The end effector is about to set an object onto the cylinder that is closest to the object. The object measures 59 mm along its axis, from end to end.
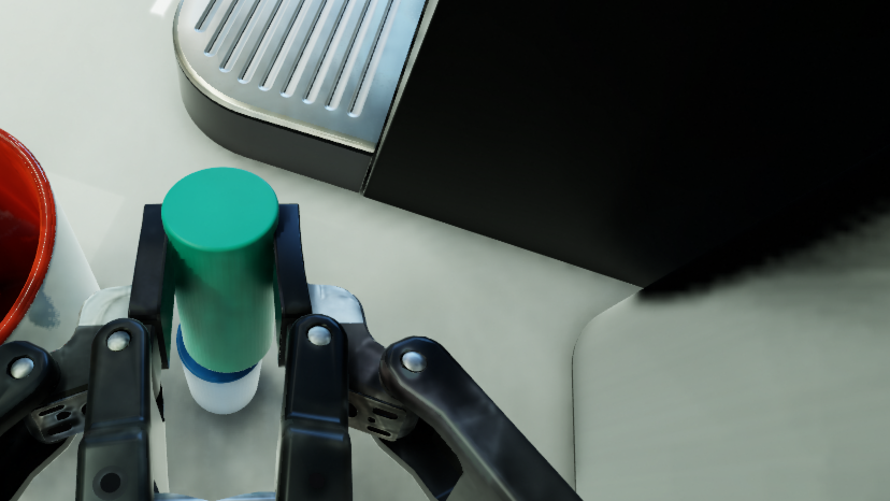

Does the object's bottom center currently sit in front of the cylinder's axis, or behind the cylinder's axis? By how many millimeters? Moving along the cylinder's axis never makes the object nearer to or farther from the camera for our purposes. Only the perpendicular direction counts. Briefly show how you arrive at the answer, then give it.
Bottom at [228, 332], cylinder at [220, 336]
Gap along the axis ≈ 4.2 mm
Pushed straight on, it lands at [228, 335]
Its miss has a component of 0.6 px away from the viewer
Scale that way ≈ 2.98 px/mm
Offset = 0.6 / 2.98 = 0.2 mm
Answer: 0.2 mm behind

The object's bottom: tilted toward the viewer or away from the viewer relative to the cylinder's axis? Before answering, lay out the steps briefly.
Bottom at [228, 332]
50 mm back along its center line: [221, 228]
If it were straight, that would be at [225, 272]
The difference has a component of 46.3 px away from the viewer
At about 3.6 px/mm, that's 46.3 / 3.6 = 12.9 mm
Its tail end leans asin(12.9 / 50) = 15° that way, so its bottom points toward the viewer
Answer: Toward

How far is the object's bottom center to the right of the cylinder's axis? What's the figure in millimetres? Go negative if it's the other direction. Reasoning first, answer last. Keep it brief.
Bottom at [228, 332], cylinder at [220, 336]
Gap along the axis ≈ 4.2 mm
Pushed straight on, it lands at [228, 335]
Its miss has a component of 7.8 px to the right
Scale that way ≈ 3.03 px/mm
Offset = 7.8 / 3.03 = 2.6 mm
Answer: +2.6

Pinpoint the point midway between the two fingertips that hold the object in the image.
[222, 226]

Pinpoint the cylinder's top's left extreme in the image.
[175, 339]

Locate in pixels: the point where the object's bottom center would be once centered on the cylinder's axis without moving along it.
[220, 333]
